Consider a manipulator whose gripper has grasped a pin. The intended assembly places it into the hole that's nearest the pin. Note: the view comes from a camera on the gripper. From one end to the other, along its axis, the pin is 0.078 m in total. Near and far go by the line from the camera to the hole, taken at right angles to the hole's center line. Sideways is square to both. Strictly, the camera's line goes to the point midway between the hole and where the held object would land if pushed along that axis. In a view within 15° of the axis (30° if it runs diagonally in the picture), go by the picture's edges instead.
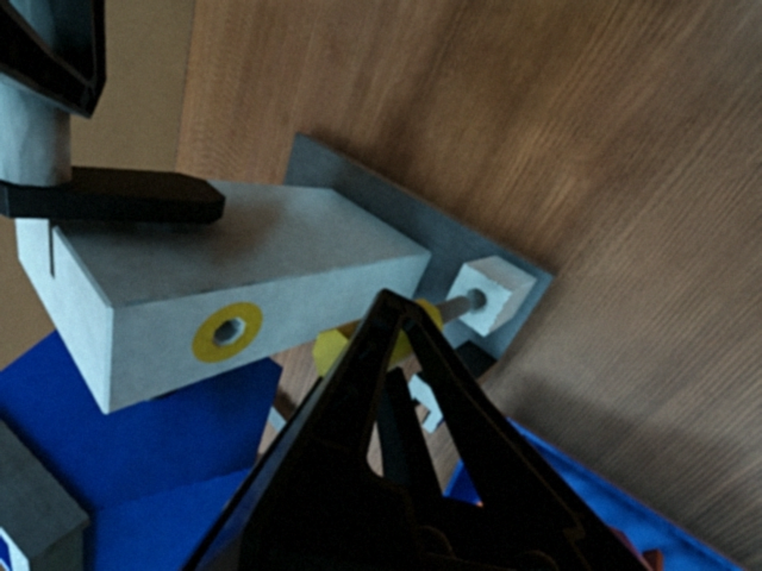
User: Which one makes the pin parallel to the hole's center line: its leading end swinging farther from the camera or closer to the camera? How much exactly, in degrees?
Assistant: 0 degrees
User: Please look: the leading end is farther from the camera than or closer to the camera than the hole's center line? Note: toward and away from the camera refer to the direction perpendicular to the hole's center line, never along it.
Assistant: closer
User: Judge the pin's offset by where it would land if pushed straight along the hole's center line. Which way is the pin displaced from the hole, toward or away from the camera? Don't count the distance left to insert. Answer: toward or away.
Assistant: toward
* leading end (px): (466, 302)
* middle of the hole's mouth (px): (474, 299)
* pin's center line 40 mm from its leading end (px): (415, 325)
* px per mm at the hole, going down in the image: 2.3
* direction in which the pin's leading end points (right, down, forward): [0.61, -0.15, 0.78]
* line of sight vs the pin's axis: 27 degrees
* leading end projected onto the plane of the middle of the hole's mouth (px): (477, 297)
